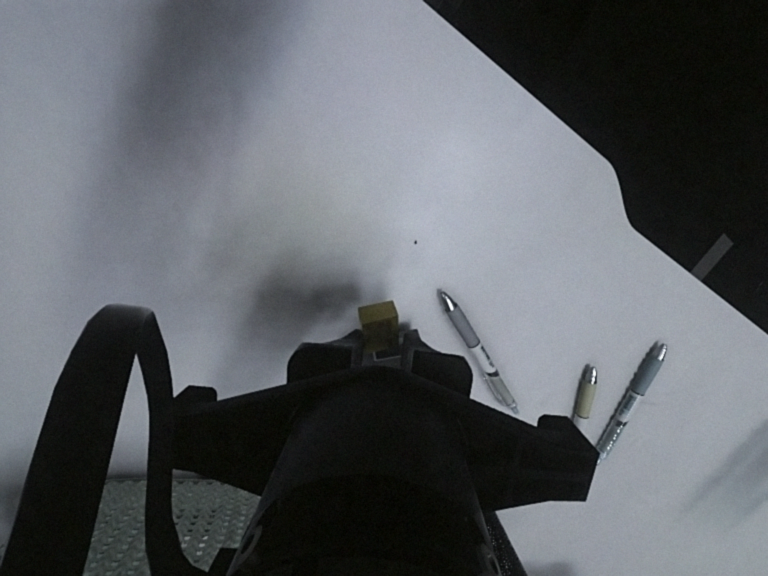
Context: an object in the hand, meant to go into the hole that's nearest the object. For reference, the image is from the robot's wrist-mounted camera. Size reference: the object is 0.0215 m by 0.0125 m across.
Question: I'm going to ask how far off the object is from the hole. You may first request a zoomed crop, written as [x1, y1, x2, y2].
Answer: [290, 280, 430, 420]
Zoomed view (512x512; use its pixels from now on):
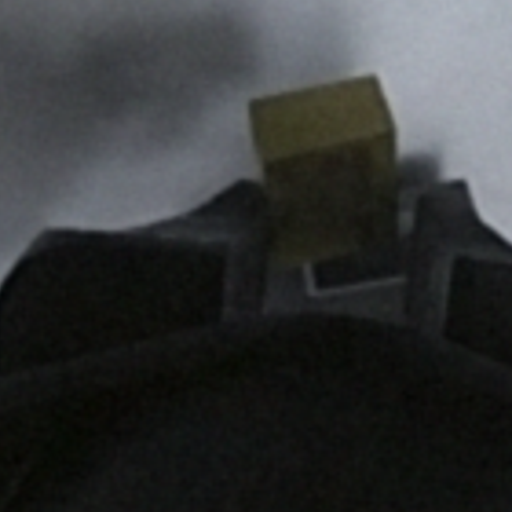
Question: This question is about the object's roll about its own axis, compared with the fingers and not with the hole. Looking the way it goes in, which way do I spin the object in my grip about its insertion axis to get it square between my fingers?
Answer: Clockwise
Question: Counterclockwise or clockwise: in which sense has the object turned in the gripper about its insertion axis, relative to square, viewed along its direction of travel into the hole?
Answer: Counterclockwise
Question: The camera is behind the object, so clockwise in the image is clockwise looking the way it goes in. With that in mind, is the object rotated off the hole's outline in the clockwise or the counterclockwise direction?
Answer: It's rotated off in the counterclockwise direction.
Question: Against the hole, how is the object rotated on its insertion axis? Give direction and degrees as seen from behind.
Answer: Anticlockwise 4°
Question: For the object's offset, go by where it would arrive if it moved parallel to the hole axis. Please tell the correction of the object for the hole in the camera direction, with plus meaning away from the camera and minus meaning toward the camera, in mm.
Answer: +10 mm
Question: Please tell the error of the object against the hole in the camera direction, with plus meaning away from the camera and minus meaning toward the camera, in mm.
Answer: -10 mm
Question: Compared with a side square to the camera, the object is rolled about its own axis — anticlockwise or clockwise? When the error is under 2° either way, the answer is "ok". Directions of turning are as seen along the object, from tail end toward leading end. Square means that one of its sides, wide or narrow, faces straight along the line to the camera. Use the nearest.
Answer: Anticlockwise
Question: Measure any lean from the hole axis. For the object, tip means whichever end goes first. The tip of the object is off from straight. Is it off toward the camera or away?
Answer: away
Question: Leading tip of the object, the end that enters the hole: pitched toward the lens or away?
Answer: Away
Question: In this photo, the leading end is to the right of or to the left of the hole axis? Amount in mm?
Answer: 7 mm left
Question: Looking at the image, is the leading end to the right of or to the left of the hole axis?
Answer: Left
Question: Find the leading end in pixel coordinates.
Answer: [330, 228]
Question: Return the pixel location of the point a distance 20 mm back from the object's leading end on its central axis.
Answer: [325, 161]
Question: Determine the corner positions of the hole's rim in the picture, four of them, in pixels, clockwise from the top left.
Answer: [303, 231], [422, 212], [442, 270], [316, 291]
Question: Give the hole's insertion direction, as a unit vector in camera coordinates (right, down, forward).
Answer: [0.04, 0.79, 0.61]
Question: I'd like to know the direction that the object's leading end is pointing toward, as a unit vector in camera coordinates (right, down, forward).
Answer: [0.03, 0.68, 0.73]
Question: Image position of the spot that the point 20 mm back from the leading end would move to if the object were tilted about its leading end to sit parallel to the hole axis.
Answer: [325, 146]
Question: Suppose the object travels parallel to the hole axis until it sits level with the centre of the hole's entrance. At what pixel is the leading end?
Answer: [334, 294]
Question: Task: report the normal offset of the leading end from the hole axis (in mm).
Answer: 13
